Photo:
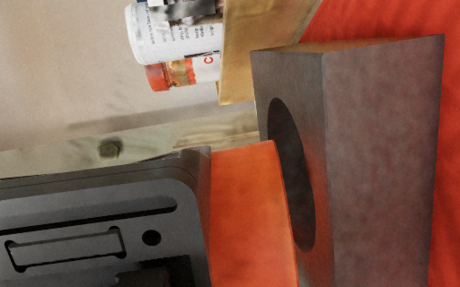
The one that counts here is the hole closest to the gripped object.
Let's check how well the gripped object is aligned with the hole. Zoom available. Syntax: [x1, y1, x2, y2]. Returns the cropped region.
[120, 7, 400, 287]
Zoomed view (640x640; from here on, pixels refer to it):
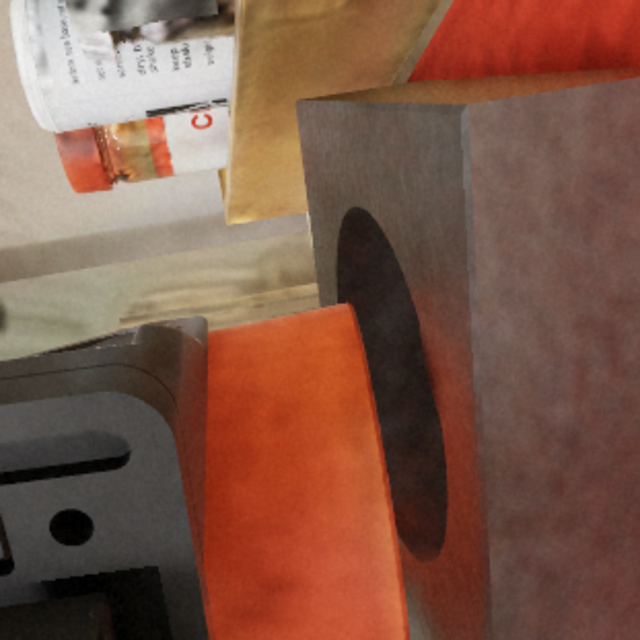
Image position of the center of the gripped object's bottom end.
(376, 484)
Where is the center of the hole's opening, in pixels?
(380, 380)
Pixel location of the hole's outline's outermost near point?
(428, 355)
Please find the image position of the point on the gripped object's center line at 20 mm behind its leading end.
(277, 496)
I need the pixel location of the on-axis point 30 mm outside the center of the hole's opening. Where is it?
(241, 406)
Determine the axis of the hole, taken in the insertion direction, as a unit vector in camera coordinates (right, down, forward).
[0.98, -0.17, 0.06]
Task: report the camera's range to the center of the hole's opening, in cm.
15.0 cm
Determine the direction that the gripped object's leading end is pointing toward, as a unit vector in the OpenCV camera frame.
[0.99, -0.14, -0.09]
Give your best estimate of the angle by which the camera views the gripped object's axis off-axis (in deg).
87.0
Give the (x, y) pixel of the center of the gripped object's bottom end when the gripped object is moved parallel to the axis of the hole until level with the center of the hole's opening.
(407, 478)
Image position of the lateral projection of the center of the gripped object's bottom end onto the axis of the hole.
(351, 386)
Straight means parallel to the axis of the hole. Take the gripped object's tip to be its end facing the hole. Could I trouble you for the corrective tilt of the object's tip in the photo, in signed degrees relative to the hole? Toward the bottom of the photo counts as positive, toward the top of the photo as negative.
-3.6°
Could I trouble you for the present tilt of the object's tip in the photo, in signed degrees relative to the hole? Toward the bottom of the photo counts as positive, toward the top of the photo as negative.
+3.6°
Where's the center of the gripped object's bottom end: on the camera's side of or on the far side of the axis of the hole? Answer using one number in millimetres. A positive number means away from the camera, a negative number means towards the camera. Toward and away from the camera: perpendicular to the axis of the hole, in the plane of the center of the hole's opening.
-5
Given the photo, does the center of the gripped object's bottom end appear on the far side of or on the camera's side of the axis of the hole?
Camera's side
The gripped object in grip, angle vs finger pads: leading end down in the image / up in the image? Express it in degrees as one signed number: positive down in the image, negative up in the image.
-2.4
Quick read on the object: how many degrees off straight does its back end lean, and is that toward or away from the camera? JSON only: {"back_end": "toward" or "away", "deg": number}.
{"back_end": "away", "deg": 8.0}
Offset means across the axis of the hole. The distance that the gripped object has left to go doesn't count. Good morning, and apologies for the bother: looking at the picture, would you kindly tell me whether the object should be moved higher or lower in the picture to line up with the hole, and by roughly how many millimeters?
Higher, by 20 mm
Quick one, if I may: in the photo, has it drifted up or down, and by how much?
Down, 20 mm
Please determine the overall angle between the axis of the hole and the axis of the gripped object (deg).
8.8
